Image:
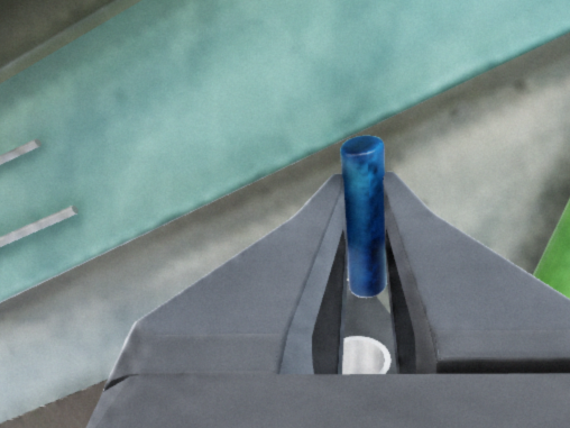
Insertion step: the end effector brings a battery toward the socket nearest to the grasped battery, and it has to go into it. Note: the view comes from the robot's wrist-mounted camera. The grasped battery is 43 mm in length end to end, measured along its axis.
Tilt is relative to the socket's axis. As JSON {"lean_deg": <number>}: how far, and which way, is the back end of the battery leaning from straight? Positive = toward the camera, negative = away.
{"lean_deg": 5}
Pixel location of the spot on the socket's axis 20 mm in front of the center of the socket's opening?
(356, 300)
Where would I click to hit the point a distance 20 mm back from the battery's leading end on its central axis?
(364, 224)
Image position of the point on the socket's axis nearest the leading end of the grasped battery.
(356, 291)
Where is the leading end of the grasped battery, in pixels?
(368, 286)
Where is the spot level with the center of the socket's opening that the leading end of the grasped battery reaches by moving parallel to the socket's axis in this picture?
(367, 353)
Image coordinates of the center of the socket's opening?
(356, 359)
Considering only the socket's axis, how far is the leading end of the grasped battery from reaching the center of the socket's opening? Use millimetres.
22.6 mm
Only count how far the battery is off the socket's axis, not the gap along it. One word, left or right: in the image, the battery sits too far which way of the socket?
right
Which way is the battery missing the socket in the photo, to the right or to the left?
It's missing it to the right.
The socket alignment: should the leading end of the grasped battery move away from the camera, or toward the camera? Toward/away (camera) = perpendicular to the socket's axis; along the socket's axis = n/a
Toward
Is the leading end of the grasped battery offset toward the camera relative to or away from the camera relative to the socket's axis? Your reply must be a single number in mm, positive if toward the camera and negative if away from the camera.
-2.6
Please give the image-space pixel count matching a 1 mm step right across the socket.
3.6
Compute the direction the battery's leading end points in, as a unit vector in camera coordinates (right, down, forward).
[0.07, 0.90, 0.42]
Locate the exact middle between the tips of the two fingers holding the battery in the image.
(364, 193)
